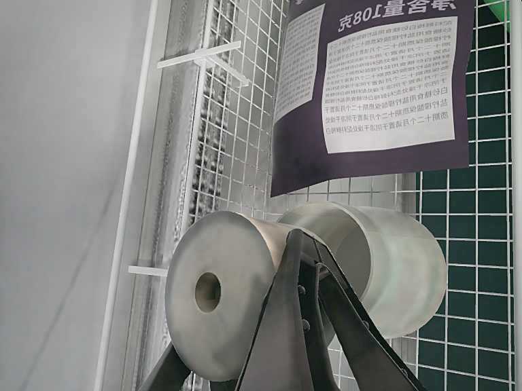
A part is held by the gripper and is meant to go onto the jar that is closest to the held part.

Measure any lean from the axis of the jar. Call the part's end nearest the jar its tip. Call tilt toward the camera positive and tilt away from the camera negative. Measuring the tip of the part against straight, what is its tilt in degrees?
+9°

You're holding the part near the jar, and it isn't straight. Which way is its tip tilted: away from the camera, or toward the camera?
toward

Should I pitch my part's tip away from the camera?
Yes.

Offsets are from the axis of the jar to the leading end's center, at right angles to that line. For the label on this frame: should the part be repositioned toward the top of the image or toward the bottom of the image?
Top

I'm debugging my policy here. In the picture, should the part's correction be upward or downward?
Upward

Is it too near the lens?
No
